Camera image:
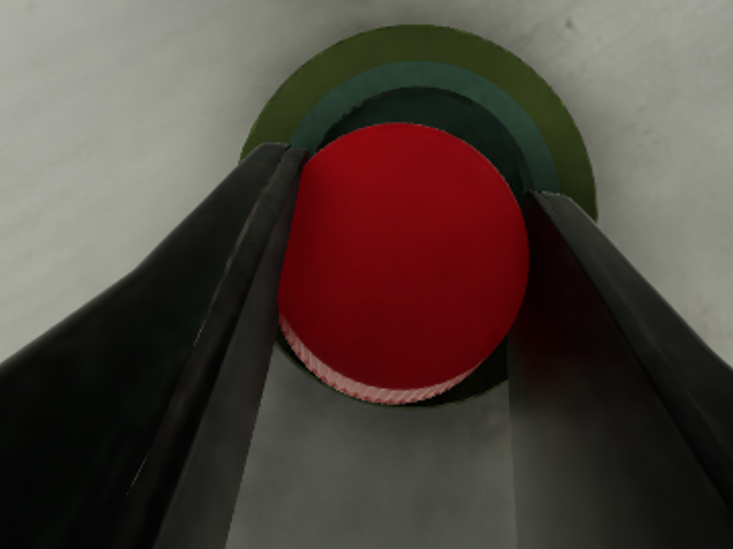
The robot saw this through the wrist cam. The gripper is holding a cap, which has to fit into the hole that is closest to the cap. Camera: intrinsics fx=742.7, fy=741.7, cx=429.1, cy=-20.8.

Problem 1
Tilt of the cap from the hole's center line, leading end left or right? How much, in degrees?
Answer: left, 2°
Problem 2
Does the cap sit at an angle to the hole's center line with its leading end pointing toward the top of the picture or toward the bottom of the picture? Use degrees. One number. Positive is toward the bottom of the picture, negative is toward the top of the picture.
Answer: 21
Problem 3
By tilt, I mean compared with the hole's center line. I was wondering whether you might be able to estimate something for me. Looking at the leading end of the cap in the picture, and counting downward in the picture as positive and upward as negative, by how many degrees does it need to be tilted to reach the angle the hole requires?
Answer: -21°
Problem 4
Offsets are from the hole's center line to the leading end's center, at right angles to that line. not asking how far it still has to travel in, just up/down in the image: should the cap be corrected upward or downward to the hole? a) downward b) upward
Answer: b
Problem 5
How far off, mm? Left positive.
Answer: 4 mm
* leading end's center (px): [394, 265]
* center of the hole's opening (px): [419, 205]
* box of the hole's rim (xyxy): [299, 86, 535, 334]
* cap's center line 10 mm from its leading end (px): [402, 243]
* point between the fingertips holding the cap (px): [412, 162]
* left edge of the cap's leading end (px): [271, 266]
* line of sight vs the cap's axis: 15°
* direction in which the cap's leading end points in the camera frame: [-0.13, 0.57, 0.81]
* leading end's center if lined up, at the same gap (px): [426, 208]
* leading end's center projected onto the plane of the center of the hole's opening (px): [389, 257]
